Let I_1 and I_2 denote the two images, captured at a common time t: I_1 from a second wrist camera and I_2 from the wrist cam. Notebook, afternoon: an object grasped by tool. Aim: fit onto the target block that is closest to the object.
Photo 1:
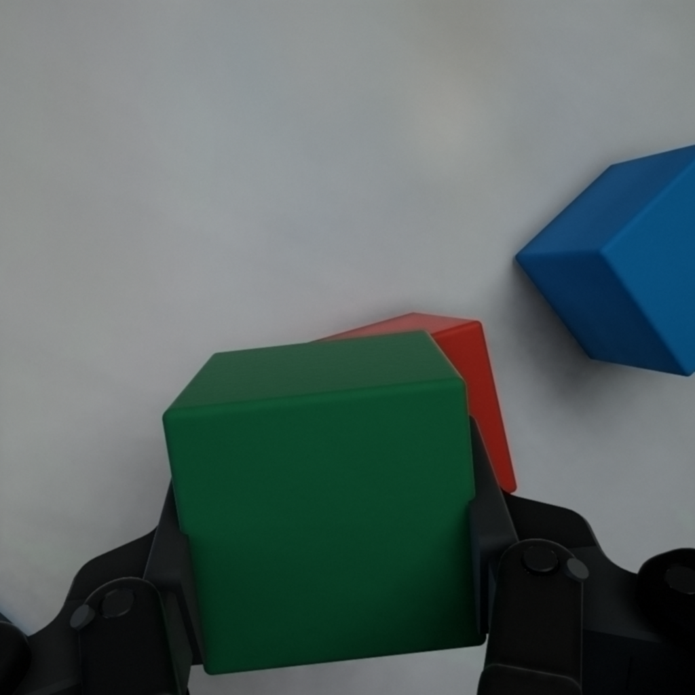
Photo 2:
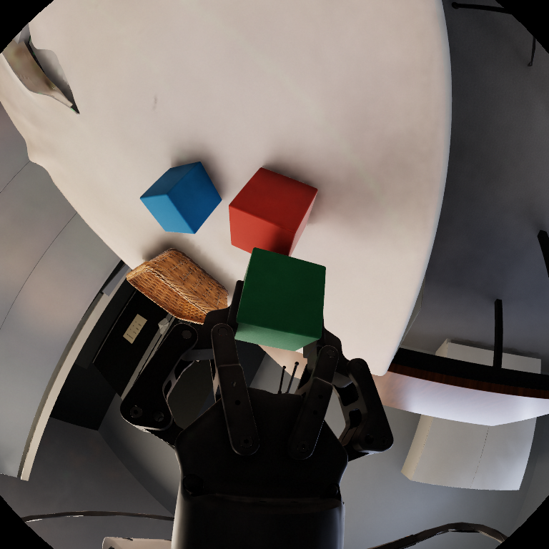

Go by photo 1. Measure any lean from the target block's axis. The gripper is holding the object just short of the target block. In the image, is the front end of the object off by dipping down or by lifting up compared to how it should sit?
up
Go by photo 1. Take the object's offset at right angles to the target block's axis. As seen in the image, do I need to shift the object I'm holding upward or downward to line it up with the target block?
downward
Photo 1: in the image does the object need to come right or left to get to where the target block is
right
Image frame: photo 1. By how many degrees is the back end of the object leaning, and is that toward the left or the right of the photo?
15°, toward the left.
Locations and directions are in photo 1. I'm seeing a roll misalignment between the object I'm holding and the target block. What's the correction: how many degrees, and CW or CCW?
7° CCW
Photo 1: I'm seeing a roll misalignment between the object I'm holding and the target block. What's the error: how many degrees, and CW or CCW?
7° CW
